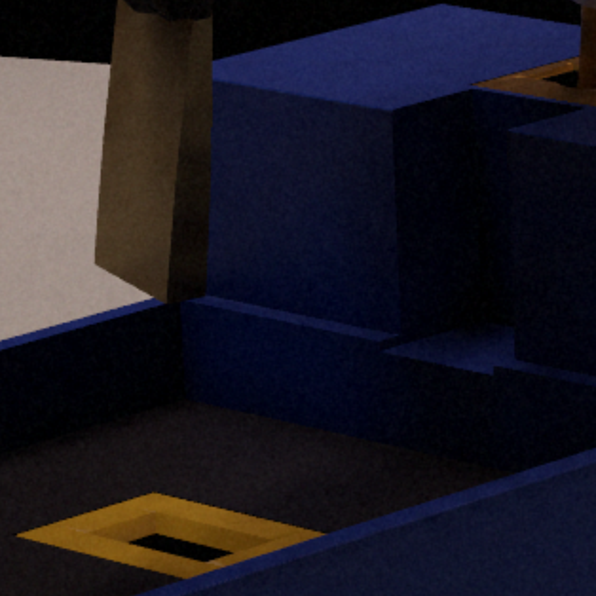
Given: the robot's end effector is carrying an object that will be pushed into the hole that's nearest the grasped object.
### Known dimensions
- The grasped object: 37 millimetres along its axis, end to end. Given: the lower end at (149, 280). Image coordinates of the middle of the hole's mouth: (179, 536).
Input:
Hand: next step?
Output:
Swing the object's tail end 6° left and 7° away from the camera, pivoting on its lower end. Twist it 8° counterclockwise, as seen from its tail end. Shift the object 1.5 mm right and 1.2 mm away from the camera. Then push it straight in.
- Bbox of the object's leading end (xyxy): [93, 256, 205, 305]
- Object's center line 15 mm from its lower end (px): (158, 124)
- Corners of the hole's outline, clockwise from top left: (94, 532), (155, 513), (265, 540), (204, 560)
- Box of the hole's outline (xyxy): [94, 513, 265, 560]
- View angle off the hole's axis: 74°
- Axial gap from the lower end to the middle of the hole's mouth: 24.5 mm
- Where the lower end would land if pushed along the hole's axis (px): (163, 541)
